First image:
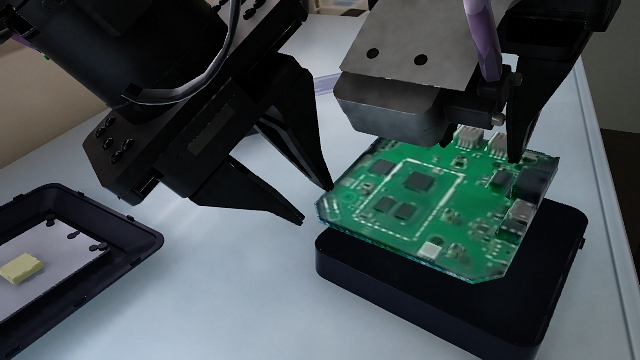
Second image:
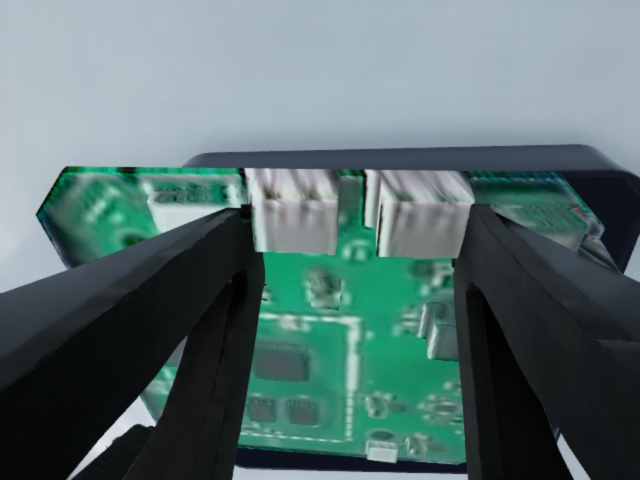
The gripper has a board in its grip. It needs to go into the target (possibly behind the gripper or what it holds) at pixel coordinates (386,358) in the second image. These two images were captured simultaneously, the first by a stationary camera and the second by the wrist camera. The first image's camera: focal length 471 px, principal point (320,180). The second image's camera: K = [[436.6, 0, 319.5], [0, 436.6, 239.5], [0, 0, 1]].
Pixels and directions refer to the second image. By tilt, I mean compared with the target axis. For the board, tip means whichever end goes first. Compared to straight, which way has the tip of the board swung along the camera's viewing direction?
Toward the camera

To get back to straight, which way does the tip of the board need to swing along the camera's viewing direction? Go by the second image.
Away from the camera

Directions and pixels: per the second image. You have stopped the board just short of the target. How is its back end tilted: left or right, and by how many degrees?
Left, 3°

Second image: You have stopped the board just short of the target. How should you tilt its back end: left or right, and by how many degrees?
Right, 3°

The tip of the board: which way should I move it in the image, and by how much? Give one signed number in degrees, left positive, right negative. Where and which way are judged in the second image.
3°

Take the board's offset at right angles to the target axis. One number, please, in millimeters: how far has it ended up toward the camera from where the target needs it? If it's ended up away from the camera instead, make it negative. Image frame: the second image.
+13.7 mm

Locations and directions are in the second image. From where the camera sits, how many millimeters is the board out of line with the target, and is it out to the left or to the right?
18.6 mm, to the left
